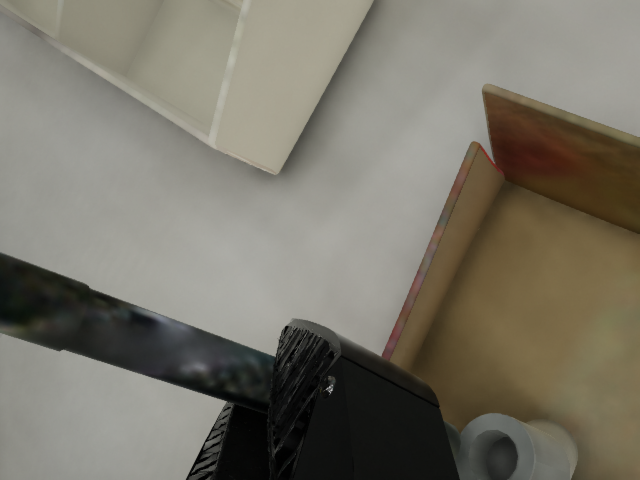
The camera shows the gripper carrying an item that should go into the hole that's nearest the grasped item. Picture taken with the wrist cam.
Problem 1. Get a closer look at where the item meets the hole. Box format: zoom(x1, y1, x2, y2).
zoom(350, 290, 540, 480)
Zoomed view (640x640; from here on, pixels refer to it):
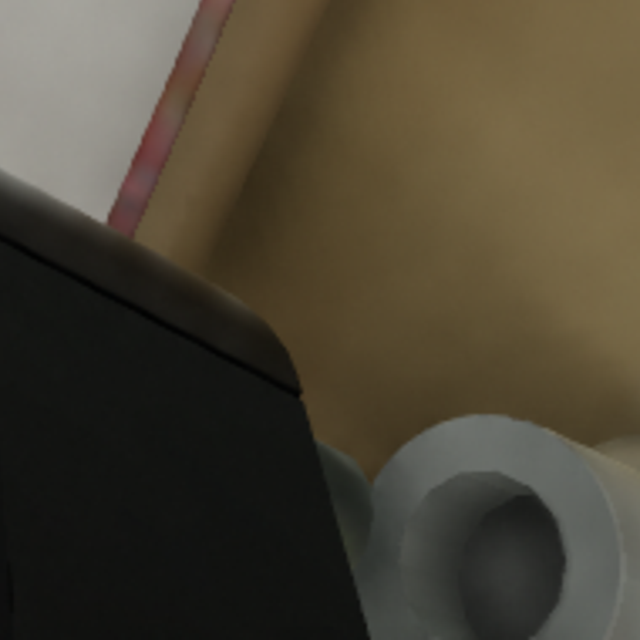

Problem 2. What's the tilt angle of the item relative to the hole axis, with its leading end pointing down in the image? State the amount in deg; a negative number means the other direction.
0.0

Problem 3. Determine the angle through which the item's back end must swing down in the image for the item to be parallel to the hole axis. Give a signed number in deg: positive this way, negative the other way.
0.0

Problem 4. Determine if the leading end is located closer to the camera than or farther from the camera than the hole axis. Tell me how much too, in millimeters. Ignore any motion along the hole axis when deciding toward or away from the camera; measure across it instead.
farther, 14.5 mm

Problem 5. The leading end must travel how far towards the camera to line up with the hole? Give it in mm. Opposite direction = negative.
+14.5

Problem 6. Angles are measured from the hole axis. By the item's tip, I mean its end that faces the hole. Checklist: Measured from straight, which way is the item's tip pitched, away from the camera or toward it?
The tip is pitched 15.0° toward the camera.

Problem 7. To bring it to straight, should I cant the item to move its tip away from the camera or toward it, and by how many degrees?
Tip away from the camera, 15.0°
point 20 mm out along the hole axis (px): (373, 523)
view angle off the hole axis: 26.4°
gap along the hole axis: 1.6 mm
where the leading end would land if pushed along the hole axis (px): (337, 527)
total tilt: 15.0°
